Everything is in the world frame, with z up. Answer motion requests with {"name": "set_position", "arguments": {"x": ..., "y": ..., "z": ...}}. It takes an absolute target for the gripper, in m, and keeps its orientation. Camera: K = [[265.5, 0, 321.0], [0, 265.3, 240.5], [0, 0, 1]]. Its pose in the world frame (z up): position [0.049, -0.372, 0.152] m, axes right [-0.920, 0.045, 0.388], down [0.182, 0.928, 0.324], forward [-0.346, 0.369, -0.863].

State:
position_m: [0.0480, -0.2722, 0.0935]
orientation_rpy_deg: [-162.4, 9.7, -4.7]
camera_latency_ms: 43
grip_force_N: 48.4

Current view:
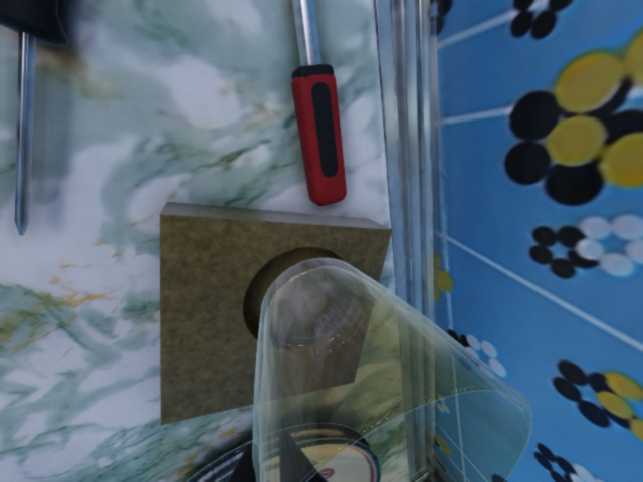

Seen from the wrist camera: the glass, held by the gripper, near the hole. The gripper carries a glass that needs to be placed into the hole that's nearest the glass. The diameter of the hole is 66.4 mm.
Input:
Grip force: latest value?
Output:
48.4 N

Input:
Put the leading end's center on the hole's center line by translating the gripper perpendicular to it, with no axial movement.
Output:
{"name": "set_position", "arguments": {"x": 0.0541, "y": -0.2739, "z": 0.0935}}
